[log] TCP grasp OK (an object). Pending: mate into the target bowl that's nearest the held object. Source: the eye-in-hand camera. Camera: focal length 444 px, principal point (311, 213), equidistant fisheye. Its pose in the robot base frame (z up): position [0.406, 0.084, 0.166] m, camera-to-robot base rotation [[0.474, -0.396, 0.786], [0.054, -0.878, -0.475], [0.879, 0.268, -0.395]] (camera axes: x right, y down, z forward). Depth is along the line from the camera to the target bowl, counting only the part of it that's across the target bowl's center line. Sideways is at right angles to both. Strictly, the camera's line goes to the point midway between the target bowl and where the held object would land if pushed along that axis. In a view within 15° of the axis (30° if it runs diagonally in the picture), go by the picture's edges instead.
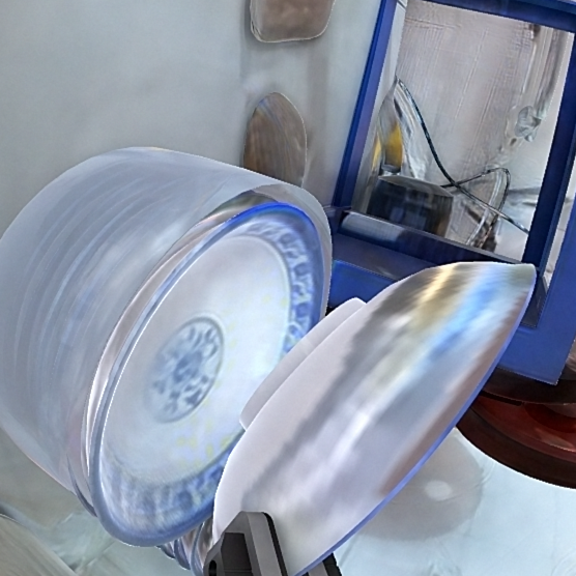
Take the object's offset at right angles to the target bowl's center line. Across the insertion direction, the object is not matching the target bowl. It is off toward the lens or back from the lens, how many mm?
Toward the lens, 20.1 mm.

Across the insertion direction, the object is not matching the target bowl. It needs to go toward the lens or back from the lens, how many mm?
Back from the lens, 20.1 mm.

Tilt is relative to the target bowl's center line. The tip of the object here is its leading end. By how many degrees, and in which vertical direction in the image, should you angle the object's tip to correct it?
18° down

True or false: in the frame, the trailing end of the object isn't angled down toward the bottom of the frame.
False

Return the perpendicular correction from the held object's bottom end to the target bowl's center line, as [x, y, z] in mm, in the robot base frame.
[-7.3, -29.8, 0.0]

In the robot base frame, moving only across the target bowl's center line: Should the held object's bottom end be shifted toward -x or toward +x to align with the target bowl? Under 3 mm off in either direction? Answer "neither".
-x

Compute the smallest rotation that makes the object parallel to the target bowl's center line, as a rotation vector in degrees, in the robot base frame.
[-18, 10, 0]

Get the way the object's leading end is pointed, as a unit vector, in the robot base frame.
[0.17, 0.30, -0.94]
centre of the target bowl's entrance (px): (237, 389)
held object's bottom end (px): (301, 362)
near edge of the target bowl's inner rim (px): (133, 348)
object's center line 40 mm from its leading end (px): (374, 426)
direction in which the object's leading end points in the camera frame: [-0.73, -0.58, 0.36]
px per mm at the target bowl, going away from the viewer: 0.9
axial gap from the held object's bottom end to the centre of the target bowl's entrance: 29.2 mm
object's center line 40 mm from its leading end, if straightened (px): (391, 399)
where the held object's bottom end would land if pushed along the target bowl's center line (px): (243, 336)
